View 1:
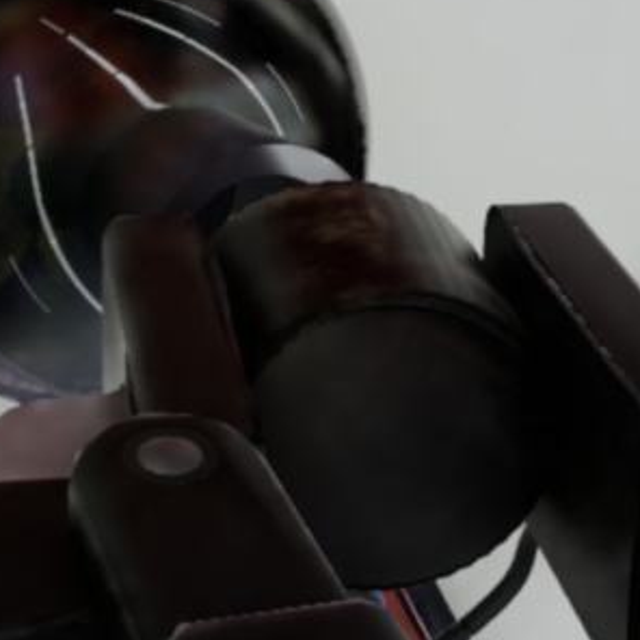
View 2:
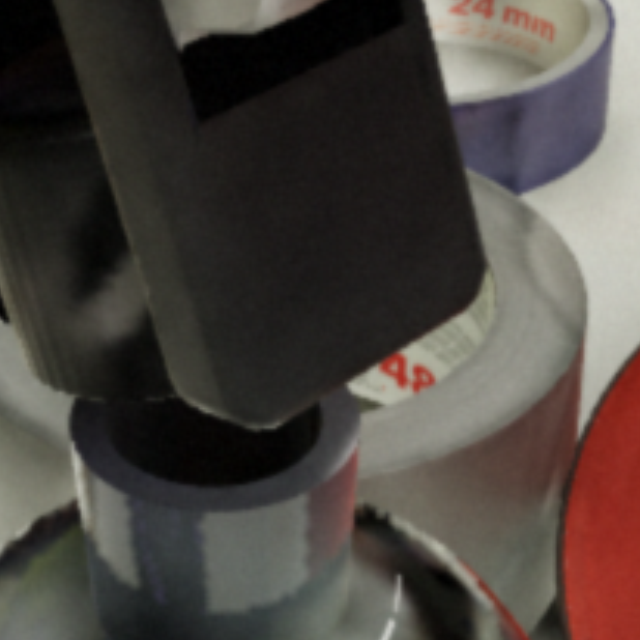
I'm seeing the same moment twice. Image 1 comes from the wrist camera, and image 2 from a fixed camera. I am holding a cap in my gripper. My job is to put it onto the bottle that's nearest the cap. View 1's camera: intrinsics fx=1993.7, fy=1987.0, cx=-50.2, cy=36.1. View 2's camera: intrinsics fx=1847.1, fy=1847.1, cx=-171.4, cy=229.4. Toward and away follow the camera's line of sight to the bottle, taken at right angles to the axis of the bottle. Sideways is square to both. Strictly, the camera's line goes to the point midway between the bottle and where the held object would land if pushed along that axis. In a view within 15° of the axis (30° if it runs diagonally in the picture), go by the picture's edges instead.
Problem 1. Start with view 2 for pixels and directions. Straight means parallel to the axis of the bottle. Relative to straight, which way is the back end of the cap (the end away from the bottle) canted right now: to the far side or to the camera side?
Far side
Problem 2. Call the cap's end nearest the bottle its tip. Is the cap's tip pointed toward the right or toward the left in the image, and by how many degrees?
Toward the right, 14°
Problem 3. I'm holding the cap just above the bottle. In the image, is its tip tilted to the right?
Yes
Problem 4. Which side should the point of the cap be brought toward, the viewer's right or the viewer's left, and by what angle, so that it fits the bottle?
The viewer's left, 14°
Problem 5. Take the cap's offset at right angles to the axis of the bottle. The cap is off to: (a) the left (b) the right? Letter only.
a
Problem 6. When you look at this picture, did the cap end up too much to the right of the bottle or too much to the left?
left
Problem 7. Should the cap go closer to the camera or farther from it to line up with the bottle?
Farther
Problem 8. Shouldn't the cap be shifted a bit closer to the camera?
No
